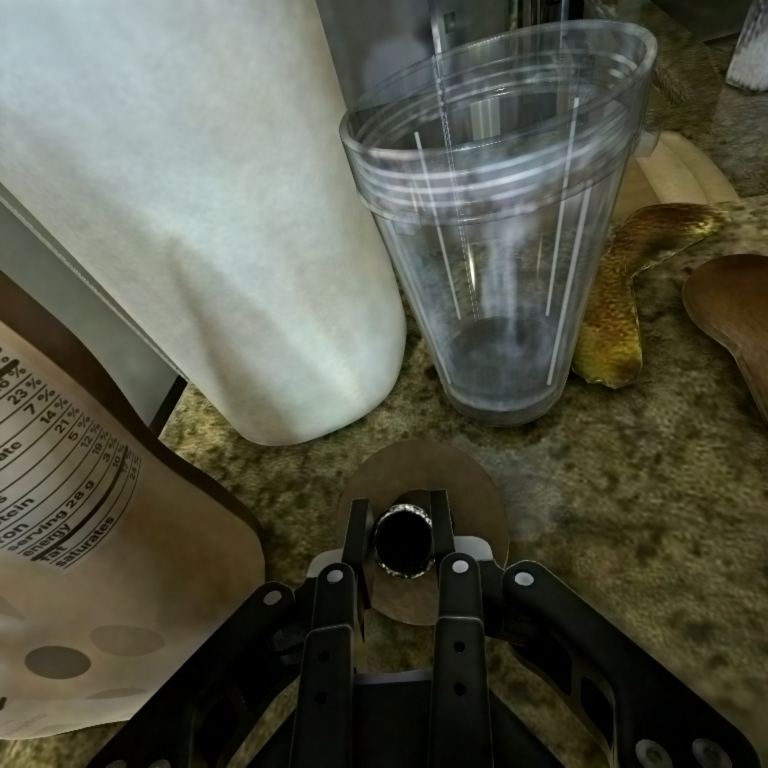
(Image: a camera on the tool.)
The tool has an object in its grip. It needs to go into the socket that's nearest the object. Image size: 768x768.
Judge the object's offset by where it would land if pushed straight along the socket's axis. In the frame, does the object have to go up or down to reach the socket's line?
It has to go up in the frame.
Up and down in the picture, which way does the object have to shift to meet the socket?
Up
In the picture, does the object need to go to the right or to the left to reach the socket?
It needs to go to the right.
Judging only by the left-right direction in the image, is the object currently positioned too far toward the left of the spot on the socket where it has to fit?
Yes
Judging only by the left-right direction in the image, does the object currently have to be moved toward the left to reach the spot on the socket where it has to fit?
No
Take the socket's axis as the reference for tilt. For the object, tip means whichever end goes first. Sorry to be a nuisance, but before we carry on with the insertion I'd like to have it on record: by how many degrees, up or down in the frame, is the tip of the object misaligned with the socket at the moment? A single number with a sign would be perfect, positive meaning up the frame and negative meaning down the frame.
+6°
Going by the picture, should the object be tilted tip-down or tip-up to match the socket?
tip-down
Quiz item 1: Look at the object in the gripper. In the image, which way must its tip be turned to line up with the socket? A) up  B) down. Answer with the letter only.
B
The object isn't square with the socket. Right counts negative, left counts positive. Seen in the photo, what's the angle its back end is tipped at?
-8°
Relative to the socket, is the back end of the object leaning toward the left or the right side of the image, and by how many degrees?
Toward the right side, 8 degrees
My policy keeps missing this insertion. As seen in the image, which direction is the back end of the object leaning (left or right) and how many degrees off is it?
Right, 8 degrees
